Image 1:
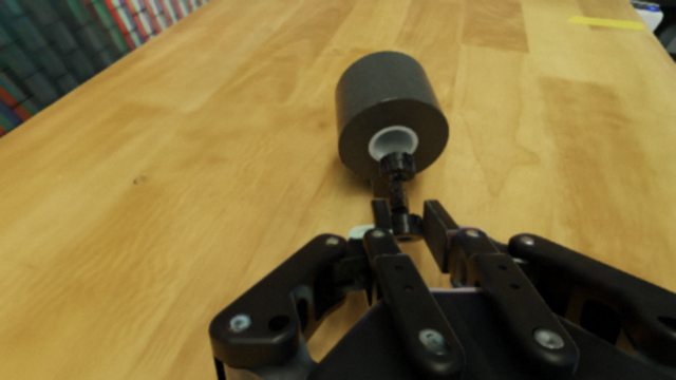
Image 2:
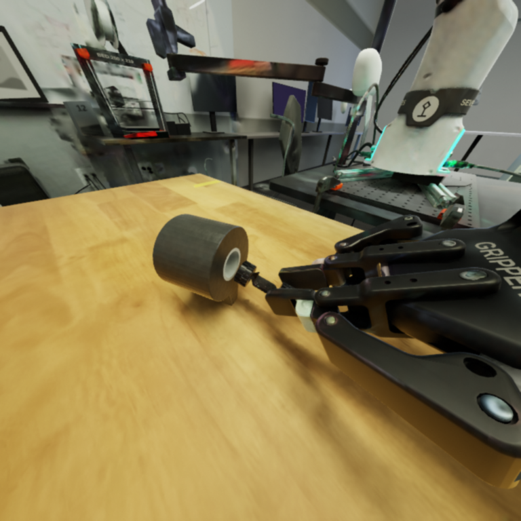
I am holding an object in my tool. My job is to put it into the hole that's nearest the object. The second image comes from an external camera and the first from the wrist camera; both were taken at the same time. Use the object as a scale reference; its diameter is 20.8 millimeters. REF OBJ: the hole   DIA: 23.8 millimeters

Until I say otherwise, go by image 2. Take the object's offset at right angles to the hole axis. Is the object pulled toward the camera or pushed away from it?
pushed
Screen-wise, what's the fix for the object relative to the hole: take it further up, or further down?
Take it further up on the screen.
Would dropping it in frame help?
No
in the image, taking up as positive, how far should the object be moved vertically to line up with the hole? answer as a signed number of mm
+3.0 mm
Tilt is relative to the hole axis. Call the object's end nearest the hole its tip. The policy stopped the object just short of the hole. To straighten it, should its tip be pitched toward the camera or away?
Its tip should be pitched away from the camera.
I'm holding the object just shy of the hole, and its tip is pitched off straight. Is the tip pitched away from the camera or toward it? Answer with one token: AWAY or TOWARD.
TOWARD
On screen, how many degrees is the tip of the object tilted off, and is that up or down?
12°, up
